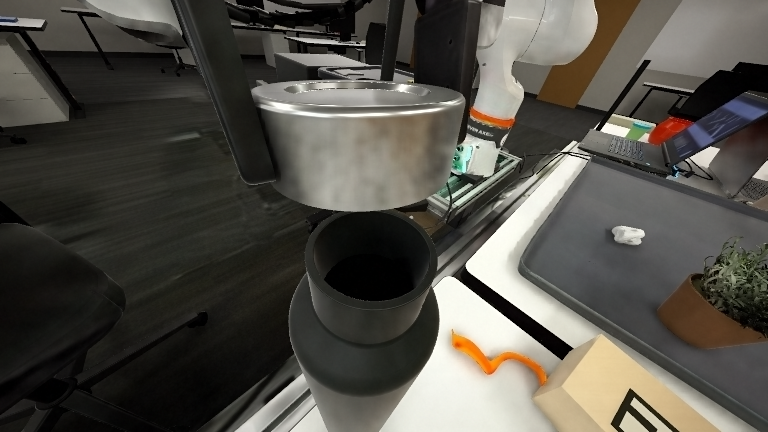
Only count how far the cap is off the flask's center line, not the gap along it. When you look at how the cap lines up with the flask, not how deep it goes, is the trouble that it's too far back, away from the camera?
Yes
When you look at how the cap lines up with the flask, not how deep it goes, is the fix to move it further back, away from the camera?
No
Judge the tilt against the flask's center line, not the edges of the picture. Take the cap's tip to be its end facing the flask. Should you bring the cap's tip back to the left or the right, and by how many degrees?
The left, 4°
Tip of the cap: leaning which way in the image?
Right
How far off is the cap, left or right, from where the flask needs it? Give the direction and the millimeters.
6.0 mm left
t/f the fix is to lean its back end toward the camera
true
